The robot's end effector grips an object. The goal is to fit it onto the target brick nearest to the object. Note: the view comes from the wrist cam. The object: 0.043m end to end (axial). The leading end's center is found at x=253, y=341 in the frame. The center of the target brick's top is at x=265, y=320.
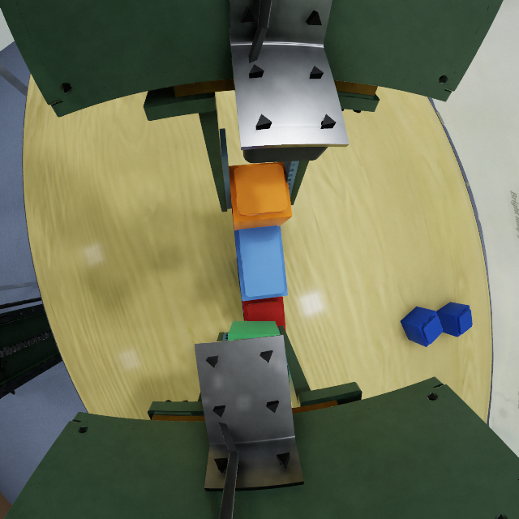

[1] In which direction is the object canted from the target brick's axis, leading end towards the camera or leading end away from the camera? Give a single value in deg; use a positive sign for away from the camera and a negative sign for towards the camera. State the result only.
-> 2.3
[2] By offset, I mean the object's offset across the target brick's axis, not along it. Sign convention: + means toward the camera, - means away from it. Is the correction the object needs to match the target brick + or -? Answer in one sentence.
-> The correction is +.
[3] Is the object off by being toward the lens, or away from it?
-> Away from the lens, 11.7 mm.
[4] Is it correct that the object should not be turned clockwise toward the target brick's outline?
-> Yes
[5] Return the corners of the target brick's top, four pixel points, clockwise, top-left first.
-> x=246, y=304, x=281, y=300, x=284, y=334, x=250, y=338
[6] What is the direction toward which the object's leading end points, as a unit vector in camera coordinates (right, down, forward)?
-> [-0.02, 0.02, 1.00]
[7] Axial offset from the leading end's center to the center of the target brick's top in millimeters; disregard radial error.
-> Unclear when looking along the axis: roughly 0 to 19 mm. A look from the side would help.
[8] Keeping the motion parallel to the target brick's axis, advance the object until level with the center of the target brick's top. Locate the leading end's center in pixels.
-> x=253, y=339
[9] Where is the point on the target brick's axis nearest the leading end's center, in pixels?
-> x=266, y=321
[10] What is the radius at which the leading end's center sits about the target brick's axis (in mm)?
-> 18.4
